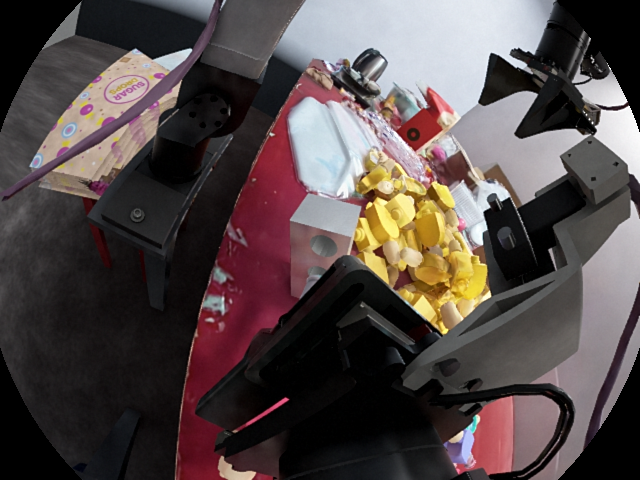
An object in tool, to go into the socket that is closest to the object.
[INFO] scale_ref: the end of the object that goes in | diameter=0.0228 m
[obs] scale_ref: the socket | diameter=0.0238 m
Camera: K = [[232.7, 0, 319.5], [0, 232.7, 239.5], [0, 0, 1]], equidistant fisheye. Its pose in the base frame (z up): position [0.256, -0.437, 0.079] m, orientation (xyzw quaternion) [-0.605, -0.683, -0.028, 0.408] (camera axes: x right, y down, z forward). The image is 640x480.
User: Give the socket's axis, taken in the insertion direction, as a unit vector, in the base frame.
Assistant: [-0.89, 0.45, 0.00]
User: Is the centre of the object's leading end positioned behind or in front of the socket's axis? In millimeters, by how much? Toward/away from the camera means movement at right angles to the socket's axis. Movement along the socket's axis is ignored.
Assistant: In front, 6.3 mm
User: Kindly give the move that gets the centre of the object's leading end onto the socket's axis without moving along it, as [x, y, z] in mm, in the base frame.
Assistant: [0.0, 0.0, -6.9]
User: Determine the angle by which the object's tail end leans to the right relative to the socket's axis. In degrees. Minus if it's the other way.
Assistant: -1
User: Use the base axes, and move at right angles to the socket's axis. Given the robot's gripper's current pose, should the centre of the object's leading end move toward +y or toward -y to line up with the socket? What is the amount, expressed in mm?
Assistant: 0.0 mm
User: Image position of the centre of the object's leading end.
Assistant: (319, 282)
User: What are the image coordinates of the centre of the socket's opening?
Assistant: (319, 275)
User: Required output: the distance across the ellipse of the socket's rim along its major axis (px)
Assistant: 25 px
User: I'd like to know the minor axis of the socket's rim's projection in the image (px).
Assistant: 15 px
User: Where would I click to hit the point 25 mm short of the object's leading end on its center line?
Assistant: (310, 305)
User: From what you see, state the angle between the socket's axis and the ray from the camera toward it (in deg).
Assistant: 53°
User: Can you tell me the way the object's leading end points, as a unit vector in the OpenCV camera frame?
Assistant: [0.31, -0.63, 0.71]
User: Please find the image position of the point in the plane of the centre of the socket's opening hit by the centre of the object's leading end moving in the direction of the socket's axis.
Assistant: (324, 272)
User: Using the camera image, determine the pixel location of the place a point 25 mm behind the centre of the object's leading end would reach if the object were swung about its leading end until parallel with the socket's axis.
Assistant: (310, 305)
